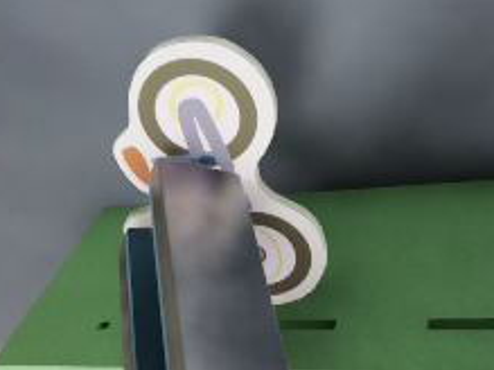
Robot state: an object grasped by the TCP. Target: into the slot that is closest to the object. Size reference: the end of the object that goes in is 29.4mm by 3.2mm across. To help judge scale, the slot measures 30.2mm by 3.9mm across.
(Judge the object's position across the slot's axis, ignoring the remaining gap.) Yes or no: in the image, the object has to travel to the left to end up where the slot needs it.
Yes

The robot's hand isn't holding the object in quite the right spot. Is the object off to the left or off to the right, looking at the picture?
It's off to the right.

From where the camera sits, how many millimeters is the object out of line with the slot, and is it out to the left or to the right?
2 mm, to the right

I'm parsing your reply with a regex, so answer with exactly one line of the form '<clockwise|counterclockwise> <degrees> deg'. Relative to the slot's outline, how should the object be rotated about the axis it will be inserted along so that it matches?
clockwise 6 deg

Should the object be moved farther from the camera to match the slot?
Yes

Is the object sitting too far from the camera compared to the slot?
No
